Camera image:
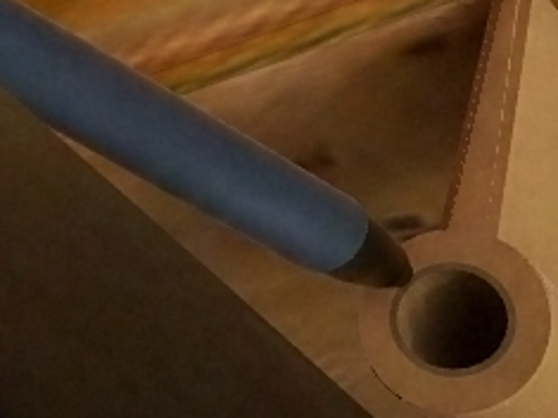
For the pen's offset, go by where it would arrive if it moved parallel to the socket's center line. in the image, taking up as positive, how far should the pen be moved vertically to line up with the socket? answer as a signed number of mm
-4.9 mm

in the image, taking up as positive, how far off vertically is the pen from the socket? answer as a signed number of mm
+4.9 mm

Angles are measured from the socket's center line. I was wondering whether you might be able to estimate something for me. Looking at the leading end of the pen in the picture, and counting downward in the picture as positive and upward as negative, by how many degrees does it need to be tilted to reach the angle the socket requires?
-5.9°

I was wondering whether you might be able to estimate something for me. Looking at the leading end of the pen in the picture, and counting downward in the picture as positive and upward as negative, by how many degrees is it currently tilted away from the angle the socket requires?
+5.9°

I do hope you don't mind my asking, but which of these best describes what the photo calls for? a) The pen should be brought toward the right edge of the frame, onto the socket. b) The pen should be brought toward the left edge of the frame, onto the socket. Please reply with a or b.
a

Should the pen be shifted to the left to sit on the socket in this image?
No

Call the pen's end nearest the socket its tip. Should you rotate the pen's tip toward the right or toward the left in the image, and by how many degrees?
Toward the left, 13.5°

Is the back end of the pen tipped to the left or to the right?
left
